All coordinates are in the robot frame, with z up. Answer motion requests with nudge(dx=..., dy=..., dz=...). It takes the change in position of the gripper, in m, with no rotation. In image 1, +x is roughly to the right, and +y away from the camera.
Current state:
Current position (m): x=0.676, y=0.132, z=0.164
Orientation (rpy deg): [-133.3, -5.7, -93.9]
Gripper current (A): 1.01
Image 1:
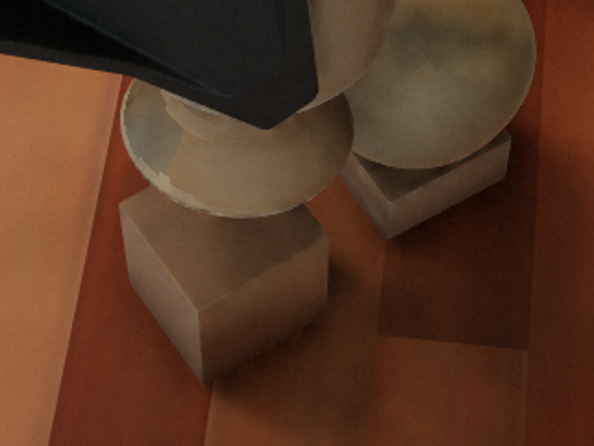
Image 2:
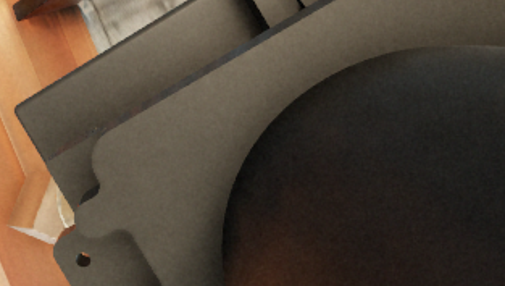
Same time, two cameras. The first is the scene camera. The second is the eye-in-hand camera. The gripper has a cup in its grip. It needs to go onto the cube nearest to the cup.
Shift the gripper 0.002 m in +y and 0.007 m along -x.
nudge(dx=-0.007, dy=0.002, dz=0.000)

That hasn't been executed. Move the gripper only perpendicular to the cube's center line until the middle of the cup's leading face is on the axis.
nudge(dx=-0.003, dy=-0.004, dz=0.000)
